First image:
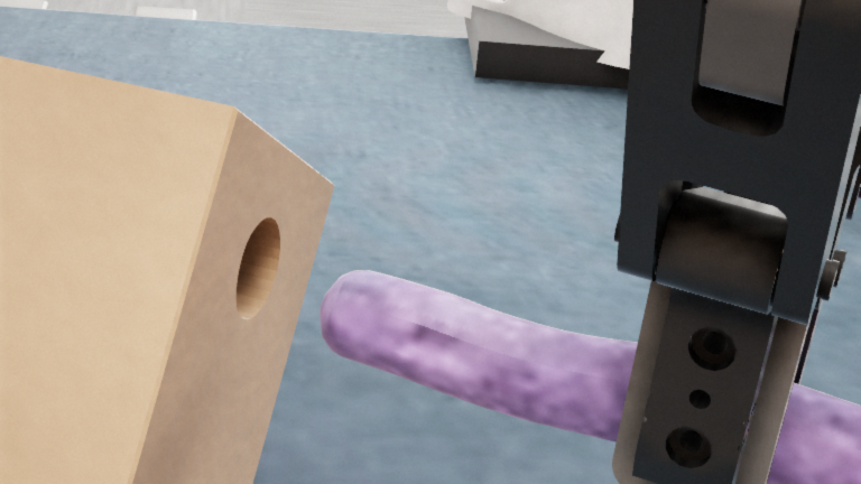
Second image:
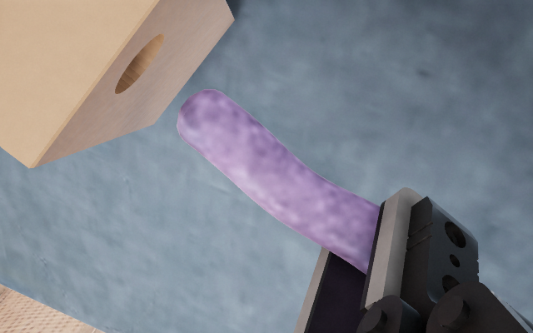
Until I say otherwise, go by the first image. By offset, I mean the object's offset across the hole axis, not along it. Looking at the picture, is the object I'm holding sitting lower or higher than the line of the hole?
lower
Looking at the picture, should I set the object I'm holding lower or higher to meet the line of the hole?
higher
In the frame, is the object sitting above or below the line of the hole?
Below
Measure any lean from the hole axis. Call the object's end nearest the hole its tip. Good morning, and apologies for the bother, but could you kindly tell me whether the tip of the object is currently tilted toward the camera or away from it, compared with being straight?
Away
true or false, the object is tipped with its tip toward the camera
false
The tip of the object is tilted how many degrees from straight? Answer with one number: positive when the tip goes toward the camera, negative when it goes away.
-2°
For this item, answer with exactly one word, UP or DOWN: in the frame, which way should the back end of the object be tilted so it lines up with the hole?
UP
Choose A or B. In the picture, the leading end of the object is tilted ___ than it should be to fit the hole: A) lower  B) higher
B
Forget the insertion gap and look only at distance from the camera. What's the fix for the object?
Move it away from the camera.
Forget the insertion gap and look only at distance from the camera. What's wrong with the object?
Too close to the camera.
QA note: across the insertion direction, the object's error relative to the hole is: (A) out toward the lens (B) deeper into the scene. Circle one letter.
A
